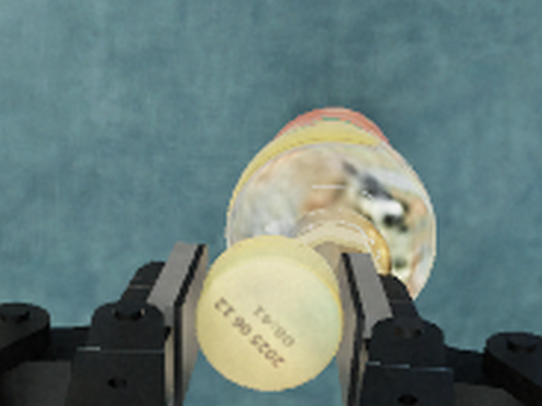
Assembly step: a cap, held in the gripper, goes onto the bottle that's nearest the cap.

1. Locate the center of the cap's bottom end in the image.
[270, 301]
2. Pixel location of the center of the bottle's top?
[331, 284]
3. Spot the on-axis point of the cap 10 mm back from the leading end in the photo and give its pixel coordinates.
[269, 316]
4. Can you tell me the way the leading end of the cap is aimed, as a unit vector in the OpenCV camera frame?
[0.01, 0.00, 1.00]
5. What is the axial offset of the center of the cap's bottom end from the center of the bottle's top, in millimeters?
15.9
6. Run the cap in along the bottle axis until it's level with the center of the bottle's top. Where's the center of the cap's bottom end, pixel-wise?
[276, 280]
